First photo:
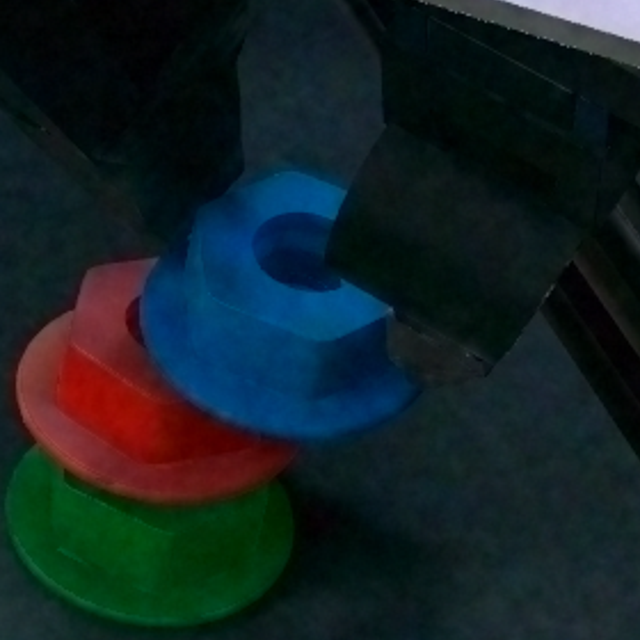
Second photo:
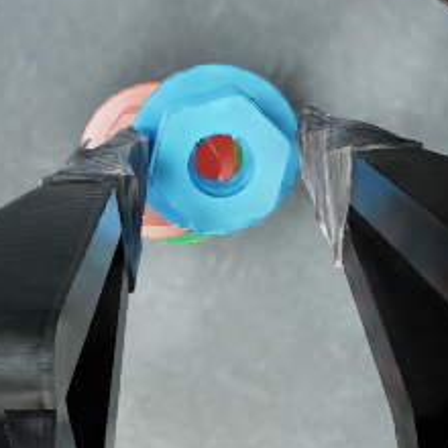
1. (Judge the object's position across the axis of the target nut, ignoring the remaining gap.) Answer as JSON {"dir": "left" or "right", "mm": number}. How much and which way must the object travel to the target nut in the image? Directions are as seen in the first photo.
{"dir": "left", "mm": 12}
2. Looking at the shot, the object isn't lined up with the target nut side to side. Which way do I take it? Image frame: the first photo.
Left
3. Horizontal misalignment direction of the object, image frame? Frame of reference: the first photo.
right
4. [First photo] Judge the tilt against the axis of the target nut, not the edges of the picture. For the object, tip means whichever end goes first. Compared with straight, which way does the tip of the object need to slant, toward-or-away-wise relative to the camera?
Toward the camera
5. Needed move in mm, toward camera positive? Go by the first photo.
-2 mm
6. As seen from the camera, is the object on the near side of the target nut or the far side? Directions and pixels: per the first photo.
near
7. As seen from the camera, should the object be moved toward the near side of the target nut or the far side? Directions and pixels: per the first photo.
far
